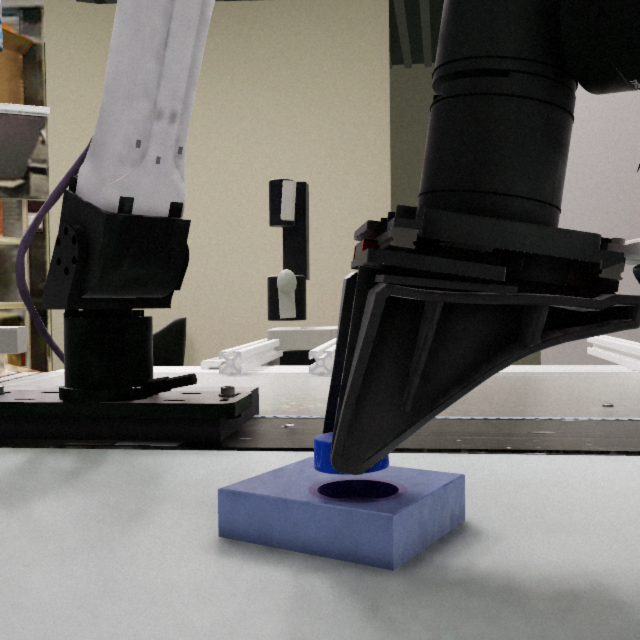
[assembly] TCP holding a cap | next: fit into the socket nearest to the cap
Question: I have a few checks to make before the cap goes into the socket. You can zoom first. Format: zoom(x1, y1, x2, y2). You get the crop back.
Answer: zoom(280, 380, 470, 570)
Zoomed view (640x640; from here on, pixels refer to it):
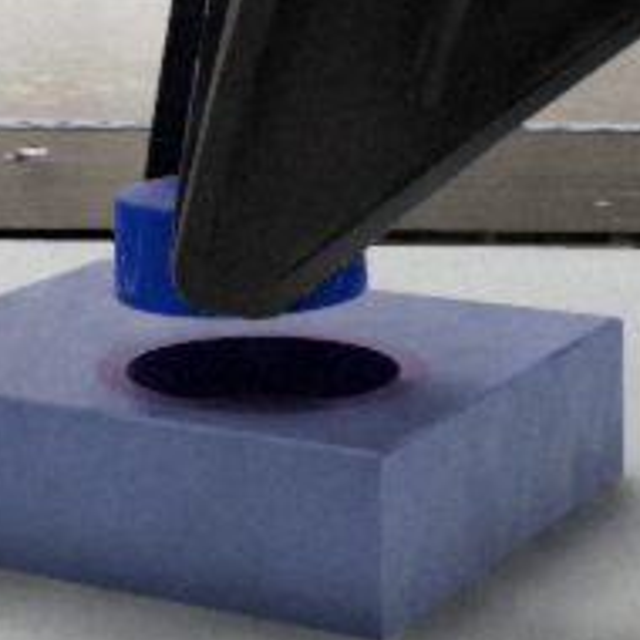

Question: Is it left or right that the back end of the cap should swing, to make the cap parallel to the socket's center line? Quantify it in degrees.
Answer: right, 2°

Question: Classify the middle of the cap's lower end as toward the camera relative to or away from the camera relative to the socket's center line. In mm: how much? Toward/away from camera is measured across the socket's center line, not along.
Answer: toward, 0.3 mm

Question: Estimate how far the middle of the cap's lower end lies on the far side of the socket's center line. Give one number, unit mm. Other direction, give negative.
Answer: -0.3
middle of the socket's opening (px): (262, 368)
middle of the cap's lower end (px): (241, 290)
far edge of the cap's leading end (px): (242, 264)
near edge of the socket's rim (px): (263, 404)
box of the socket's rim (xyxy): [125, 335, 399, 404]
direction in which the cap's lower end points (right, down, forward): [0.05, 1.00, 0.02]
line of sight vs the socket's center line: 76°

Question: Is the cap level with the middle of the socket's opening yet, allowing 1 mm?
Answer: no
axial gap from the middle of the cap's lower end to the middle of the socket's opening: 9.6 mm
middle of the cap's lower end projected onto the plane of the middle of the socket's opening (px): (242, 369)
